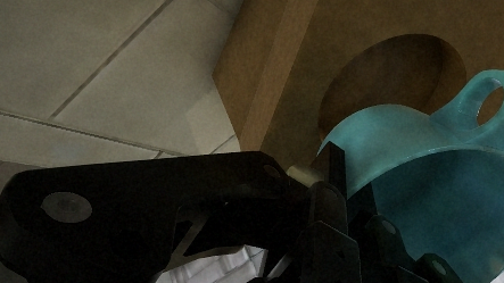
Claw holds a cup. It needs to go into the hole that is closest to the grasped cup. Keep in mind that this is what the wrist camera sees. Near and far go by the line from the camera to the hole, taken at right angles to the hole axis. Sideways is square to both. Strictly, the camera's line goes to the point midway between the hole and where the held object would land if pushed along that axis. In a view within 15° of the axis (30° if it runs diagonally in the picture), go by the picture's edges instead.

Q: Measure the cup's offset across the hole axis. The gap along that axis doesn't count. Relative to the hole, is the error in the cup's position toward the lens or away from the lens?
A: Away from the lens
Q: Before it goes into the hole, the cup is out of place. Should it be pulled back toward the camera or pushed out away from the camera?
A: Pulled back
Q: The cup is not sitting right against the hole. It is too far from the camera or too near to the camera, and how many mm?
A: Too far from the camera, by 15.3 mm.
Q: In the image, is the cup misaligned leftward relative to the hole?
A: Yes
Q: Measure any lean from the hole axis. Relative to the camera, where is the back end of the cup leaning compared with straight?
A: Toward the camera
